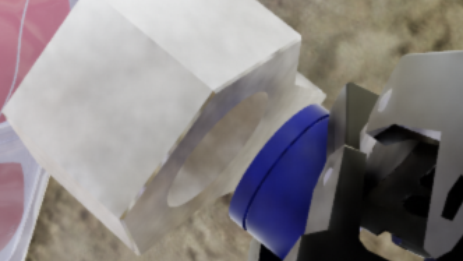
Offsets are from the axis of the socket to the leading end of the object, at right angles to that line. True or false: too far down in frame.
False

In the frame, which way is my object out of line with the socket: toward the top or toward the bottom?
top

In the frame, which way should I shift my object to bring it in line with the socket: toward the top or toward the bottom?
bottom

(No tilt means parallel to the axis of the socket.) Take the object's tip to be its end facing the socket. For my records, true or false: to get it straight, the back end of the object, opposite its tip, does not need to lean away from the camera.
False

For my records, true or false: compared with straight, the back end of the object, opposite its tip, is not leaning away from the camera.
True

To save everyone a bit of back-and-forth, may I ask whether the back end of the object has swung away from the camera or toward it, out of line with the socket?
Toward

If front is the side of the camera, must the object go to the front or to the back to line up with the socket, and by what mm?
To the back, 4 mm.

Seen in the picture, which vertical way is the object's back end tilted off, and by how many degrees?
Up, 2°

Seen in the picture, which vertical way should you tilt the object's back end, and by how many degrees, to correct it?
Down, 2°
